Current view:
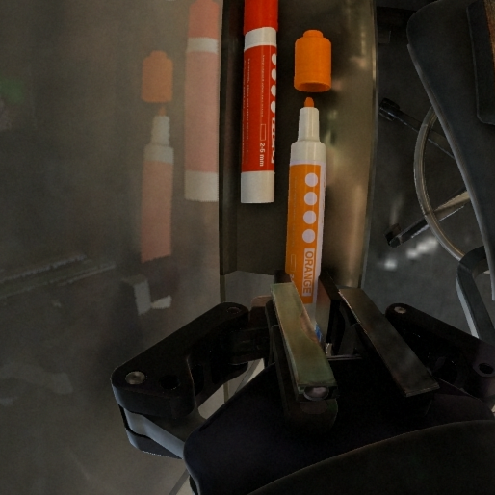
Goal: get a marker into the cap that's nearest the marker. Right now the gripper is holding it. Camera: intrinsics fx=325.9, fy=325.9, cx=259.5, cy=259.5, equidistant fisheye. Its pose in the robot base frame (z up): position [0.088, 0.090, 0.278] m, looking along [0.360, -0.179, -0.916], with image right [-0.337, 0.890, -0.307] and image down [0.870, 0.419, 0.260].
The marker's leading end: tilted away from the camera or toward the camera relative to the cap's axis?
away
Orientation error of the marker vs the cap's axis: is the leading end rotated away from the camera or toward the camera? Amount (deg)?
away, 6°
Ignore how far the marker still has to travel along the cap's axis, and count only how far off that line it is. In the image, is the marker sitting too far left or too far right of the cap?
Left
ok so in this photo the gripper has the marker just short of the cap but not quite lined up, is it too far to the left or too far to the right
too far to the left
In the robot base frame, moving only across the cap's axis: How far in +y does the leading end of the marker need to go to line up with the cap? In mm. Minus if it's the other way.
2.0
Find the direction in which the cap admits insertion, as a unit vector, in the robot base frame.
[-0.94, -0.34, -0.06]
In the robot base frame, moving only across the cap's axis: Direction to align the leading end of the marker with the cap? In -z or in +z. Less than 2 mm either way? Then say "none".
+z
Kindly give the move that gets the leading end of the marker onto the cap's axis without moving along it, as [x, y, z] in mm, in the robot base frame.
[-1.0, 2.0, 4.0]
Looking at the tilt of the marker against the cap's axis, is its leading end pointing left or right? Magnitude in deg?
left, 1°
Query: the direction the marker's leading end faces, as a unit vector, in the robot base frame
[-0.91, -0.37, -0.16]
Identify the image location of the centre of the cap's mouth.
(312, 87)
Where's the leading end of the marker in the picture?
(309, 98)
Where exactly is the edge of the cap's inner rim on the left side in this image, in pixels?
(298, 86)
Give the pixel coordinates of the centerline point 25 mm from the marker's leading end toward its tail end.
(309, 145)
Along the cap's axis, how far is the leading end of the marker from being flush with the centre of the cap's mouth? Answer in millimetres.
4.5 mm
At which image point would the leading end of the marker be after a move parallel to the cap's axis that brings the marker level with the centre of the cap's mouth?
(309, 89)
